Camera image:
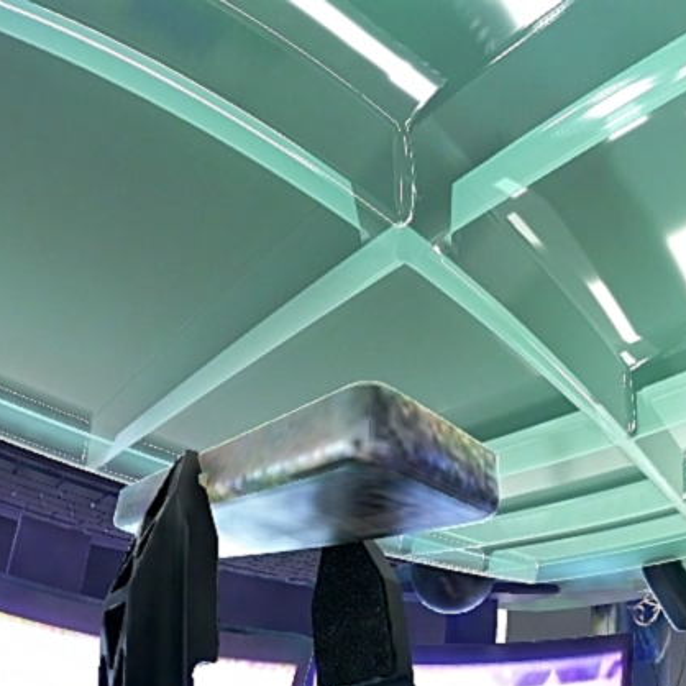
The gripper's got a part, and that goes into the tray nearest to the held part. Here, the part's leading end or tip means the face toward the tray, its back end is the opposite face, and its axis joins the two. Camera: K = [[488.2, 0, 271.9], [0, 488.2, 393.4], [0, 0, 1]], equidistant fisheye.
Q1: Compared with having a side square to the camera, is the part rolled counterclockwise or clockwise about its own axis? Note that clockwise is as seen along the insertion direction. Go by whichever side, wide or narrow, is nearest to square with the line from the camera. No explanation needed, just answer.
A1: Clockwise
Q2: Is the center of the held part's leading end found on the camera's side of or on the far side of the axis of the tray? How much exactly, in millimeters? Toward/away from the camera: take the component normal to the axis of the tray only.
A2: 6.5 mm to the camera's side
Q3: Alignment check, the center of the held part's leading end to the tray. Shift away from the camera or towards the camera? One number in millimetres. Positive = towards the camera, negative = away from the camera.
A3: -6.5
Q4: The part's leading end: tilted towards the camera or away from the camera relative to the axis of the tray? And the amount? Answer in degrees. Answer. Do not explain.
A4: 1° away
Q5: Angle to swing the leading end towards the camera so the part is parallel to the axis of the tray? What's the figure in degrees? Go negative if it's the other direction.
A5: +1
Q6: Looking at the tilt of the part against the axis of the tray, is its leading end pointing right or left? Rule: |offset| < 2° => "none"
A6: none
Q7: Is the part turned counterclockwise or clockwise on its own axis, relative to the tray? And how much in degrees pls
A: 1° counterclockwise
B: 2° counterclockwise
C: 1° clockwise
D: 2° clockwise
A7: D
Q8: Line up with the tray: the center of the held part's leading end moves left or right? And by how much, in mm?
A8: 9.4 mm right
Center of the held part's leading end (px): [268, 476]
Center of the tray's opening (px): [304, 464]
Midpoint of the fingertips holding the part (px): [265, 481]
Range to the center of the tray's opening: 14.0 cm
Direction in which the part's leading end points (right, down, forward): [0.13, -0.87, 0.48]
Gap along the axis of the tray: 7.0 mm
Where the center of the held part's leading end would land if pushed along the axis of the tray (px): [272, 452]
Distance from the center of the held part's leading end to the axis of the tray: 11.4 mm
